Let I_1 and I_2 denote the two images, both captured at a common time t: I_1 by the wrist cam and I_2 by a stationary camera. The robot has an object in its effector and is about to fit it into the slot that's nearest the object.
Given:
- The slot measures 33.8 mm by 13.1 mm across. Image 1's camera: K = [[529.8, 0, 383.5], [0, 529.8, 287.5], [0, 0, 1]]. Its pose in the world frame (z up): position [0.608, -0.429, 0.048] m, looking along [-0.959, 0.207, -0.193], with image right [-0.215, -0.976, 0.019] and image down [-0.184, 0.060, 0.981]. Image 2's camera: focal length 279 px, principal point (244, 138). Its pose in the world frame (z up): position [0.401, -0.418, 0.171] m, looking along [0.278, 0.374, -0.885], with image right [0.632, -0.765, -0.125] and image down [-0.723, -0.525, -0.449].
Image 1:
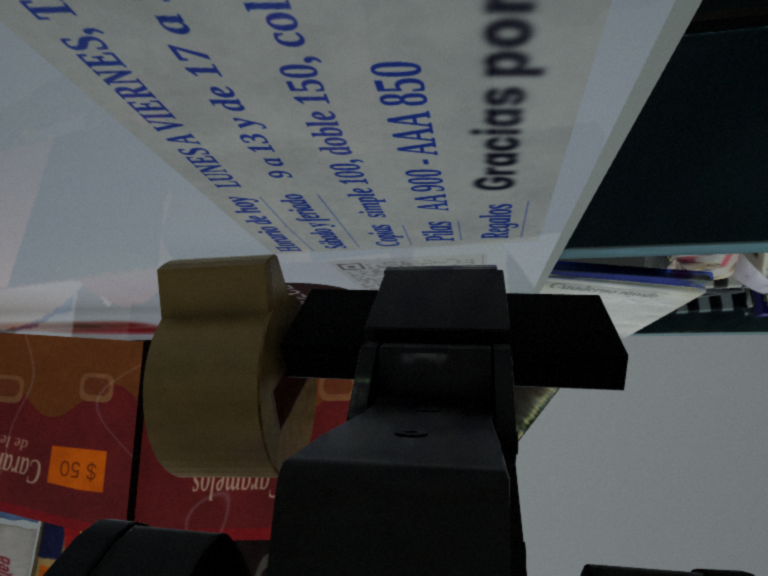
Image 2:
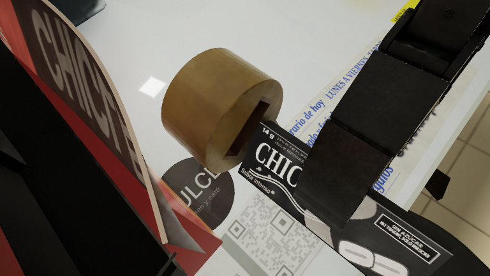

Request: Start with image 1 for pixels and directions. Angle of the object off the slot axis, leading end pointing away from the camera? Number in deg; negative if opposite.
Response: 1
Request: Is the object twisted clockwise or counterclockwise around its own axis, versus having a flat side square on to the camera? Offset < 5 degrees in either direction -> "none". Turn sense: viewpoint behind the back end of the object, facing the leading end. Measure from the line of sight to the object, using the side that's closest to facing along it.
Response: counterclockwise
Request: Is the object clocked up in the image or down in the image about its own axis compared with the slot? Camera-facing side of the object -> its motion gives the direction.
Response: down
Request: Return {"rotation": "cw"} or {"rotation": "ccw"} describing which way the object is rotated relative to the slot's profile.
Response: {"rotation": "ccw"}
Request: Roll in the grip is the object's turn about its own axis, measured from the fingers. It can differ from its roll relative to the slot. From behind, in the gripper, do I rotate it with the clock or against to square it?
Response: with
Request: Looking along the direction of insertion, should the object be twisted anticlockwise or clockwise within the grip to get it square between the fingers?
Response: clockwise
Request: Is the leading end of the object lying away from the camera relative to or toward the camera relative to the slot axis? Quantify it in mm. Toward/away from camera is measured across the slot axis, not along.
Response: away, 1.3 mm
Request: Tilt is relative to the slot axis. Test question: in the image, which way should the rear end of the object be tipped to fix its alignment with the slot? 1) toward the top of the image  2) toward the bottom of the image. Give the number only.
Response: 1
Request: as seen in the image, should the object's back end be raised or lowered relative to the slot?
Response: it should be raised.
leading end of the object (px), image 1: (298, 330)
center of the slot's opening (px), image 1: (293, 382)
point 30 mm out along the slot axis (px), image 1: (385, 380)
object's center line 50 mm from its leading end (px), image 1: (452, 333)
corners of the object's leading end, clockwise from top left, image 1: (309, 288), (314, 317), (286, 377), (279, 345)
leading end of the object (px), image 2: (253, 145)
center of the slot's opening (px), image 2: (247, 129)
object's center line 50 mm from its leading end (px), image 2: (328, 201)
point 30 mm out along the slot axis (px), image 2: (293, 165)
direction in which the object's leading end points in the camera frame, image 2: [-0.72, -0.53, 0.44]
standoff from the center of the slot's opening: 1.7 mm
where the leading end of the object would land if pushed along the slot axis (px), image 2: (251, 144)
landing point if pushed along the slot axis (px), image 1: (293, 330)
